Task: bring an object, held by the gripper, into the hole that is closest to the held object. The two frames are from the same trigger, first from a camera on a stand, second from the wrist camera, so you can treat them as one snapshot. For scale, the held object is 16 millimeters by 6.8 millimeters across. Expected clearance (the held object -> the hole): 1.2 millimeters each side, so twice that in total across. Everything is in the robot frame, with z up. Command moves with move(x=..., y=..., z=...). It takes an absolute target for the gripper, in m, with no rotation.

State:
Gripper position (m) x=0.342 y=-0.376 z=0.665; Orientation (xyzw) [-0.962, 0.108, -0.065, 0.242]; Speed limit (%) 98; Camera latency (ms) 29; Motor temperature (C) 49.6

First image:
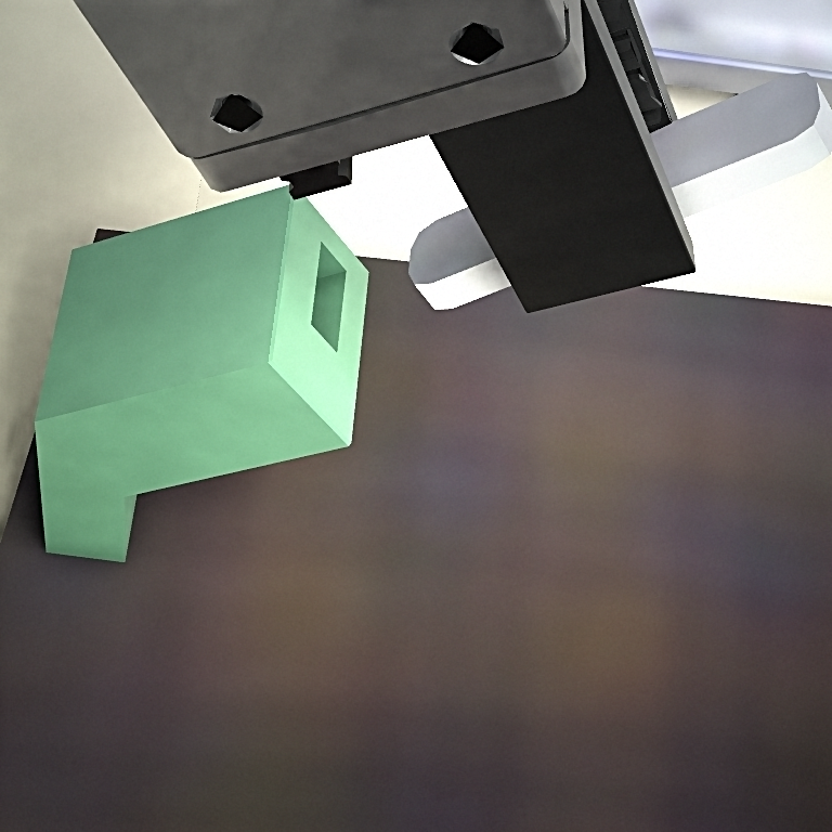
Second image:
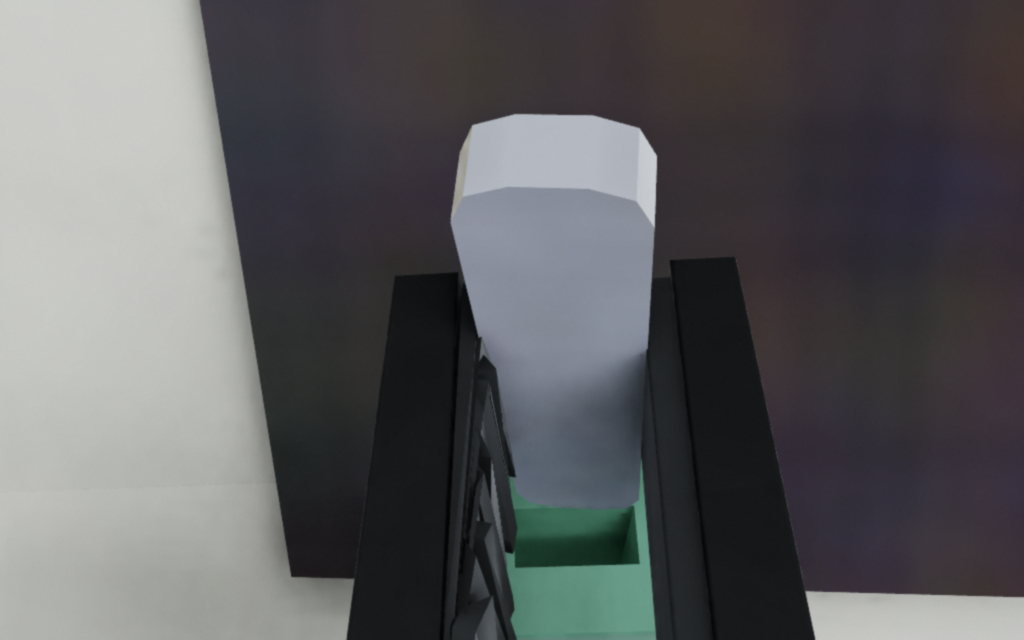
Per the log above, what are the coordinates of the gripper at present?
x=0.342 y=-0.376 z=0.665
